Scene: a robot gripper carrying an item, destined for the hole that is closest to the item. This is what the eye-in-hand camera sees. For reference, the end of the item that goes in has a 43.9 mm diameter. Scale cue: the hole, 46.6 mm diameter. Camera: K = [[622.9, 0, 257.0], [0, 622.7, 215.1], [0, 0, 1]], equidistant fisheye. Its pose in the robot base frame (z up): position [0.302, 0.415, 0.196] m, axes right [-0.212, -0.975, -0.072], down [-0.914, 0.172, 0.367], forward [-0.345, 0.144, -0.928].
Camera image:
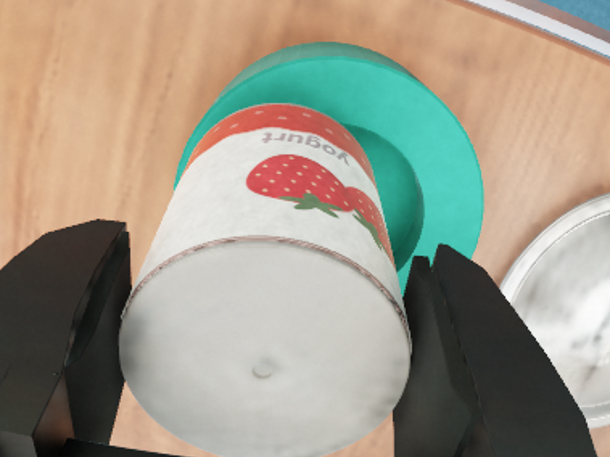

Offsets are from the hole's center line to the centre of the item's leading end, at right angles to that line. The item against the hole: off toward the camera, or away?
toward the camera

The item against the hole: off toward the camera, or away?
toward the camera

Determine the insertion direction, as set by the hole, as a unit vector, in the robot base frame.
[0.00, 0.00, -1.00]

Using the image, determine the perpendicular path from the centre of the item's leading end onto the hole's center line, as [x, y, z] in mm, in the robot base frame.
[-10.4, -10.1, 0.0]

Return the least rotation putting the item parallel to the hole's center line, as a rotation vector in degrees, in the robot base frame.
[1, 7, 0]

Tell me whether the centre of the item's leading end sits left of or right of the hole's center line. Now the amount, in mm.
left, 11.9 mm

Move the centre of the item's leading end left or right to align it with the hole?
right

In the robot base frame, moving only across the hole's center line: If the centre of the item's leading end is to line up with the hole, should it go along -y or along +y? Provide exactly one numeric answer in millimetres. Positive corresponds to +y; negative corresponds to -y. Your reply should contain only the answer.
-10.1

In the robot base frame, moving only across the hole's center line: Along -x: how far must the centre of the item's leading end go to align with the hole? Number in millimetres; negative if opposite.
10.4

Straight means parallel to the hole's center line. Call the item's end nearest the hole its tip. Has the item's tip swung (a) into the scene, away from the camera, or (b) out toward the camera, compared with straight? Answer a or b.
b

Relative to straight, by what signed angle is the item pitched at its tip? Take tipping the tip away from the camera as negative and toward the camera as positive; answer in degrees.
+7°
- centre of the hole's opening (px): (329, 216)
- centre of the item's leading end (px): (279, 192)
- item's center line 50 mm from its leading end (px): (266, 329)
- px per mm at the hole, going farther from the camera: 3.8
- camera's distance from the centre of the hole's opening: 15.1 cm
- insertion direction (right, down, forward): [0.07, -0.37, 0.93]
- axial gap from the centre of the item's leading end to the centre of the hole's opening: 5.7 mm
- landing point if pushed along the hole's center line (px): (280, 184)
